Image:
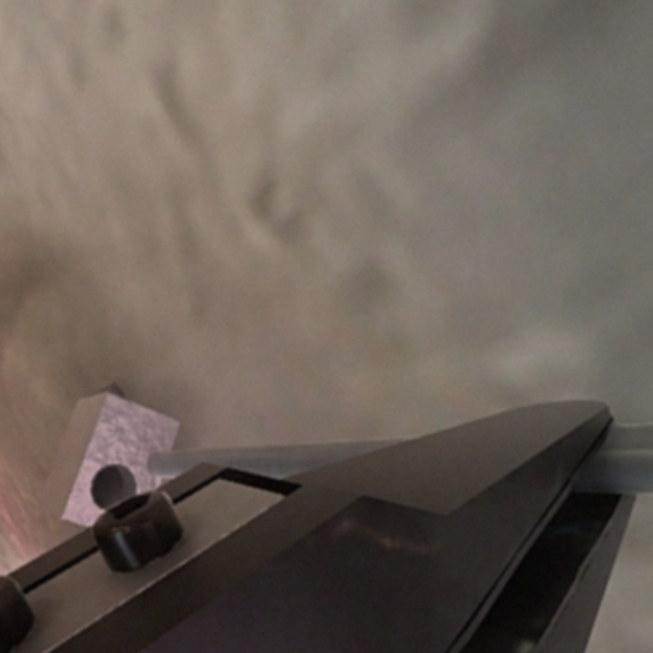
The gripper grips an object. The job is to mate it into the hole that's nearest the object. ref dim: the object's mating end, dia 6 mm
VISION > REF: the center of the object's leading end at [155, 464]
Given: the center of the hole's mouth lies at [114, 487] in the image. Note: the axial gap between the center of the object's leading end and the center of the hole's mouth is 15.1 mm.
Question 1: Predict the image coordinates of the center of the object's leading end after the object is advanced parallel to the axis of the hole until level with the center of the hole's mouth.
[134, 461]
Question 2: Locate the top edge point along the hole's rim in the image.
[119, 464]
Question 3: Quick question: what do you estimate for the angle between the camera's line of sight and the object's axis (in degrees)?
28.0°
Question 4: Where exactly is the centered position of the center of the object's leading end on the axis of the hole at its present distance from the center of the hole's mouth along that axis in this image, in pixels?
[133, 493]
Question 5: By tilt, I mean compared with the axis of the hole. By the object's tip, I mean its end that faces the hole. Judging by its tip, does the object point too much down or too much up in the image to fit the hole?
down
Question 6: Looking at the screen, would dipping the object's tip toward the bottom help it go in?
No
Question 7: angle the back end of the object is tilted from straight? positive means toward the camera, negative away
-6.0°
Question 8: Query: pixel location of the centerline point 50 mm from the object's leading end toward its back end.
[316, 462]
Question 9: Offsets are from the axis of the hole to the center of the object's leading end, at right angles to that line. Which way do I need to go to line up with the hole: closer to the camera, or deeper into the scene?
Closer to the camera.
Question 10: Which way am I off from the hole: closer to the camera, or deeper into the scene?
Deeper into the scene.
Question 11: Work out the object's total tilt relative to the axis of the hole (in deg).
7.1°
